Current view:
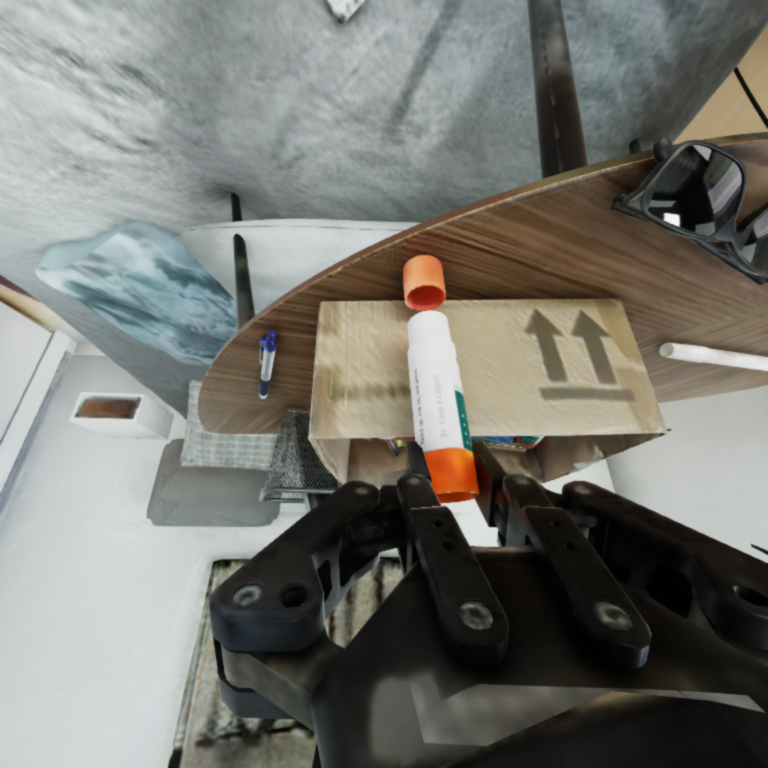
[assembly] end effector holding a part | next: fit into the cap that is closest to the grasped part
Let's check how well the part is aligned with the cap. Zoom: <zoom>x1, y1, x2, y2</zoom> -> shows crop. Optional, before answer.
<zoom>300, 230, 550, 480</zoom>
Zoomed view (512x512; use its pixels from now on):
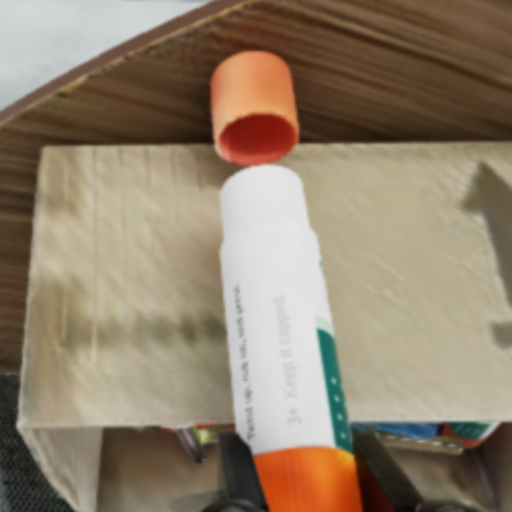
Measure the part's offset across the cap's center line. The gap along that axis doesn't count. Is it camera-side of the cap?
Yes.
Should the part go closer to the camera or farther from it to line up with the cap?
Farther
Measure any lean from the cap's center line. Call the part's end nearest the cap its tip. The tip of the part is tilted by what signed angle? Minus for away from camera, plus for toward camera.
-3.8°
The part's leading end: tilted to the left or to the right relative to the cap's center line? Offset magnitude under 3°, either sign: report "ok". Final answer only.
ok
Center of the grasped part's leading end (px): (261, 192)
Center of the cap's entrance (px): (256, 140)
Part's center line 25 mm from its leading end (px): (270, 265)
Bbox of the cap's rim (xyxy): [218, 114, 295, 164]
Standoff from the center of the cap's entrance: 25 mm
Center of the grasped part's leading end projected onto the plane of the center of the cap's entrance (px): (254, 124)
